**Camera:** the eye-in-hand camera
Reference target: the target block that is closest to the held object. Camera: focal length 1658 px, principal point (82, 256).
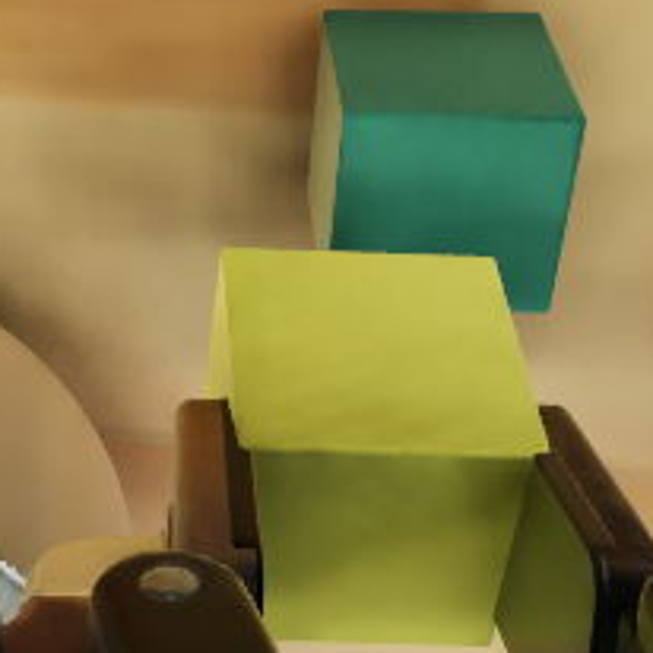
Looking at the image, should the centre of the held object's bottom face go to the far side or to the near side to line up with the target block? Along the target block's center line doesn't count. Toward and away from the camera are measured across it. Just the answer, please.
Far side

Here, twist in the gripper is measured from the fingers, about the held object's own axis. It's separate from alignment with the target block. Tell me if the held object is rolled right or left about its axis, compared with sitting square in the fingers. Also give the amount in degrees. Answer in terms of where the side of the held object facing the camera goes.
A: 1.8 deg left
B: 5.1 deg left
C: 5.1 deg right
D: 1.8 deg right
D

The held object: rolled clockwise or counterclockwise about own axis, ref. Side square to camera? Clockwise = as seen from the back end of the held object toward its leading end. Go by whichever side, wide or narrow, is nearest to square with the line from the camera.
Clockwise

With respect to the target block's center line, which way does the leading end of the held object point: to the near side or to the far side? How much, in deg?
Near side, 5.9 deg

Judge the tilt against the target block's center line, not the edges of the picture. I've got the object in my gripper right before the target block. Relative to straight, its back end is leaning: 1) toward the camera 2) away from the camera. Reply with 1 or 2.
2

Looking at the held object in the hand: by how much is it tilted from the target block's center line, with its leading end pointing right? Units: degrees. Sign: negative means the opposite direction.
-0.2
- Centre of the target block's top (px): (451, 218)
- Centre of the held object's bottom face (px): (339, 349)
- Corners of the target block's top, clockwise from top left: (342, 113), (590, 117), (551, 316), (322, 312)
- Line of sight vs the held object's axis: 43.8 deg
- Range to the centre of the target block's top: 21.2 cm
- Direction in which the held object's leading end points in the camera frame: [0.00, -0.64, 0.77]
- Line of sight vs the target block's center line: 34.4 deg
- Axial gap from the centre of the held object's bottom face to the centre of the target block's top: 28.2 mm
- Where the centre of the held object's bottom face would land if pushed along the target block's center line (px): (318, 211)
